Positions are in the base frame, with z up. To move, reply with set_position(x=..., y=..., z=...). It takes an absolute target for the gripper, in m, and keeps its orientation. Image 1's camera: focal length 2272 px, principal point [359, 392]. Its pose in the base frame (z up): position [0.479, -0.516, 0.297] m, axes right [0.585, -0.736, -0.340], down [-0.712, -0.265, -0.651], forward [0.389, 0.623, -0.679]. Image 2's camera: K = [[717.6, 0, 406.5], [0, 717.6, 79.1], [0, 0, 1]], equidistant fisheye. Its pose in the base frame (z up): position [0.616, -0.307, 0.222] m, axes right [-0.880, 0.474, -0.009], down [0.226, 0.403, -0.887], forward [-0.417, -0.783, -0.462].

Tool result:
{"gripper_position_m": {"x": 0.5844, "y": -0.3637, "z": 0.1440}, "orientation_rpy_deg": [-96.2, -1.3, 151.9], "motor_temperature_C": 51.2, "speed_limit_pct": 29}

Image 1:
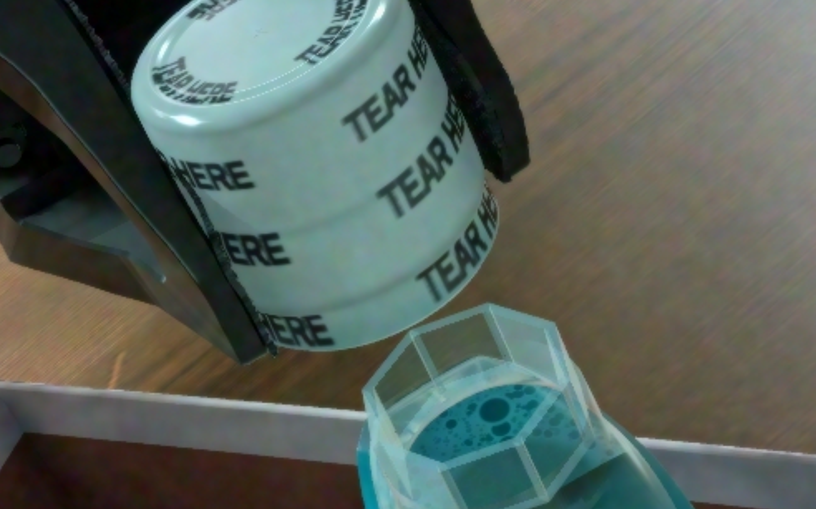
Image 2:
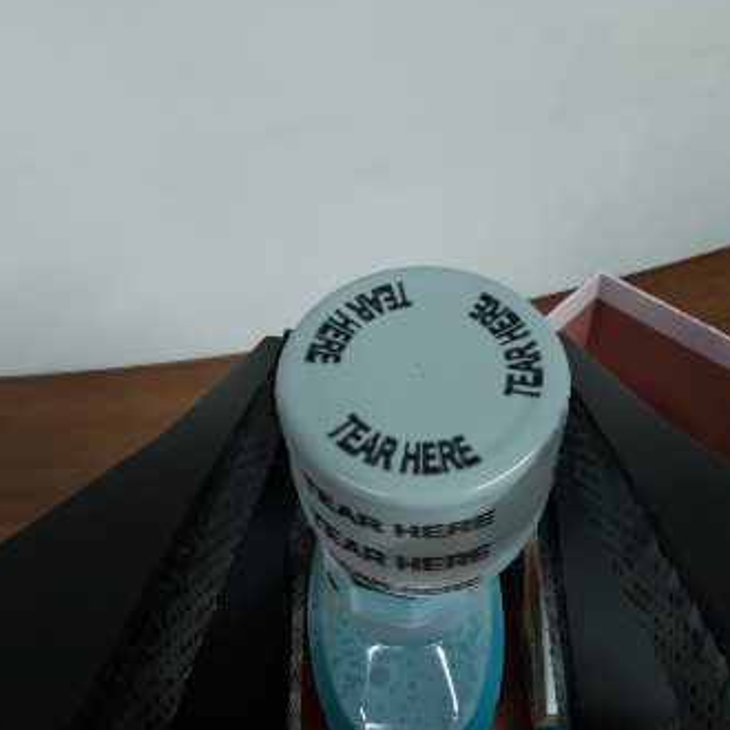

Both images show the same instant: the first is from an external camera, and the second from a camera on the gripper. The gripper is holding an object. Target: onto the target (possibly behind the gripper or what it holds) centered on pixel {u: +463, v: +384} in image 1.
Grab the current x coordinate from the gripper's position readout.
0.5844 m
